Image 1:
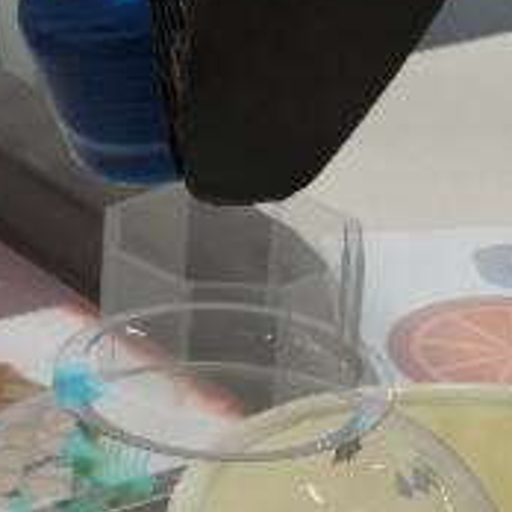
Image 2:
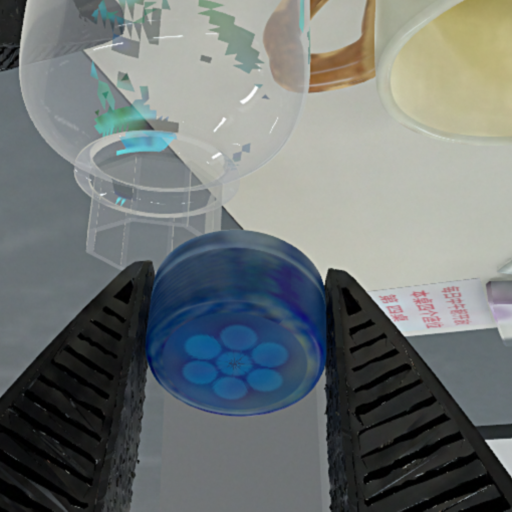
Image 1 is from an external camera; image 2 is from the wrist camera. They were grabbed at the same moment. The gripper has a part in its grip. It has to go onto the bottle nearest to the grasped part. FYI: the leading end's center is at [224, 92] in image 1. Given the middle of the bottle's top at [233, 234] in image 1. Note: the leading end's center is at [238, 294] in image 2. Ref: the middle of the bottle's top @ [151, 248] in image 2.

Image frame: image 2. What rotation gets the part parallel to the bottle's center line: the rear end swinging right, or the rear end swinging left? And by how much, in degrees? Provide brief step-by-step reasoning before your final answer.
Leading end at [238, 294]
10 mm back along its center line: [235, 334]
If it were straight, that would be at [237, 347]
The difference has a component of 2.9 px left
At about 5.73 px/mm, that's 2.9 / 5.73 = 0.5 mm
Its rear end leans asin(0.5 / 10) = 3° that way, so its leading end points right
So: Right, 3 degrees
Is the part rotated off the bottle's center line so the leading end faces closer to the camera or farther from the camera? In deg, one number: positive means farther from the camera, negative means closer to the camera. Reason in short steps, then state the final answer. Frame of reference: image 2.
If it were straight, the part would be seen about 69° from end-on
It's seen about 44° from end-on
Its rear end leans 69 - 44 = 25° closer to the camera, so its leading end points farther from the camera
So: +25
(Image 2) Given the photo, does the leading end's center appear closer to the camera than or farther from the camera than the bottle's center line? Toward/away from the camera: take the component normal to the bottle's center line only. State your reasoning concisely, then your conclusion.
Image 2: leading end at [238, 294], bottle at [151, 248]
Image 1: leading end at [224, 92], bottle at [233, 234]
Let g be the gap along the axis, d the offset away from image 2's camera, and s the offset to the right in image 2
s ≈ 16.4 mm
In image 2 it looks 7.0 mm out along the axis: 0.91 g + 0.41 d - 0.03 s = 7.0
In image 1 it looks -1.8 mm across the axis (right is positive): 0.98 d - 0.19 s = -1.8
Solving: g = 7.6 mm, d = 1.3 mm
So: Farther
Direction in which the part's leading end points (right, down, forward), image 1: [0.29, 0.80, 0.52]
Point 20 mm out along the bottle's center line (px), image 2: [142, 353]
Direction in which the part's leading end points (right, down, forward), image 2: [0.09, -0.62, 0.78]
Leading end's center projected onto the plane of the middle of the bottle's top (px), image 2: [239, 256]
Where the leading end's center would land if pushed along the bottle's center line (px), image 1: [219, 164]
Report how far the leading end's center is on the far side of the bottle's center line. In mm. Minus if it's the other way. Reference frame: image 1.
+16.4
